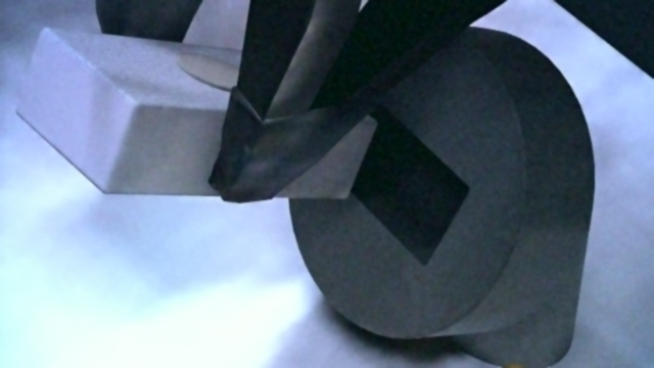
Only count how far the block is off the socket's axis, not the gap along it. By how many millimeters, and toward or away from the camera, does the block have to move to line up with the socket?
20 mm toward the camera.

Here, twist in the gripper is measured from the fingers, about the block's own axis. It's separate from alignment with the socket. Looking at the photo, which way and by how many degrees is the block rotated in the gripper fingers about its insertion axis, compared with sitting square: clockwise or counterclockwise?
counterclockwise, 7.5°

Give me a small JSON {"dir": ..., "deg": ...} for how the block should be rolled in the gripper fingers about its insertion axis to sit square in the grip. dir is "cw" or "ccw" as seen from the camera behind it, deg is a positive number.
{"dir": "cw", "deg": 7.5}

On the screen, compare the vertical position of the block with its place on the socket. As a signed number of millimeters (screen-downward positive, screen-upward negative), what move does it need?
+11 mm

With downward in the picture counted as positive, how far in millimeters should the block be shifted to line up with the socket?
+11 mm

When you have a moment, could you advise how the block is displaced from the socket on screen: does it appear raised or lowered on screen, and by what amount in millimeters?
Raised, 11 mm

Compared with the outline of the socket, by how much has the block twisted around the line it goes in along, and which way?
Anticlockwise, 7.4°.

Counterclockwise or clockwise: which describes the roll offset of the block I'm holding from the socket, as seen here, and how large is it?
Counterclockwise, 7.4°.

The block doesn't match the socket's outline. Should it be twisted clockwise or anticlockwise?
clockwise
